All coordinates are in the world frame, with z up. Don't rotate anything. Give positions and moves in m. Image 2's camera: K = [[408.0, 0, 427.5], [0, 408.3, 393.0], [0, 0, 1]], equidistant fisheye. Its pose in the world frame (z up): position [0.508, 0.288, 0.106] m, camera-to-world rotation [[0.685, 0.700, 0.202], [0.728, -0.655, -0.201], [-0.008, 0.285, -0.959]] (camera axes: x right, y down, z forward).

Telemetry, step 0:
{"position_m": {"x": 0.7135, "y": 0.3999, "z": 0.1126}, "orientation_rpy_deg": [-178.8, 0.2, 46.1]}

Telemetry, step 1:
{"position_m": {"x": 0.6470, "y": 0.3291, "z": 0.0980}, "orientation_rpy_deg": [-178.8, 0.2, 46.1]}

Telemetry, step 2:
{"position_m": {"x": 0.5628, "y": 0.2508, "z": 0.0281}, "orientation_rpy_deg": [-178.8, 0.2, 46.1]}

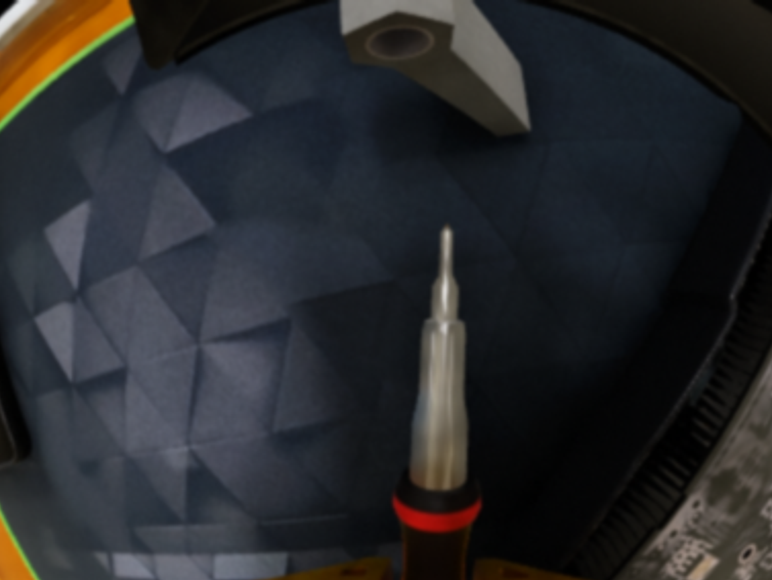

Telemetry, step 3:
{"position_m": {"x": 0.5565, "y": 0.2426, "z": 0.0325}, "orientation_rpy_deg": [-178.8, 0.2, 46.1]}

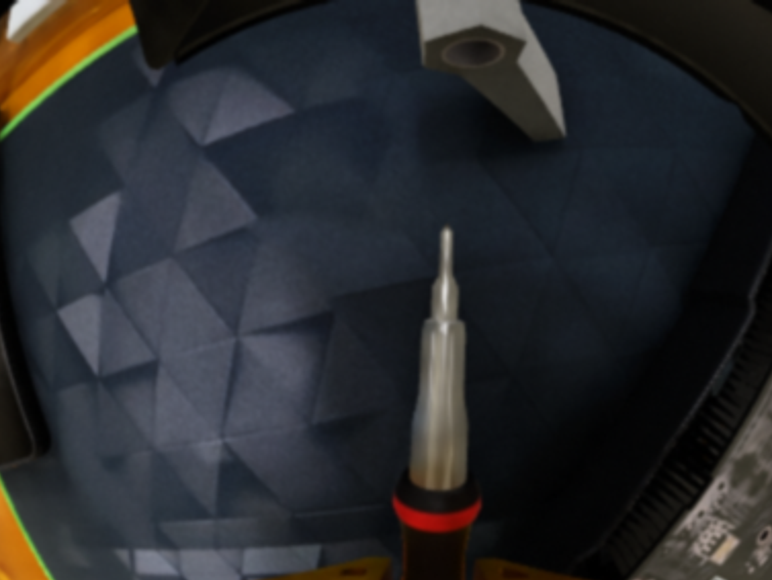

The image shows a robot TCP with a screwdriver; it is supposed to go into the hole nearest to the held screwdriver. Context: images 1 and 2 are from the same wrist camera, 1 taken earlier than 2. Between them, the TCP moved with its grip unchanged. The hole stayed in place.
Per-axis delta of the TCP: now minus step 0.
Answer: {"x": -0.1570, "y": -0.1573, "z": -0.0801}

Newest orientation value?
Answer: [-178.8, 0.2, 46.1]

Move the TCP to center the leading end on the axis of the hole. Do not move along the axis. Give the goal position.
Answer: {"x": 0.5602, "y": 0.2473, "z": 0.0393}

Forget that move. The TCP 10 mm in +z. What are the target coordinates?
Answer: {"x": 0.5565, "y": 0.2426, "z": 0.0425}
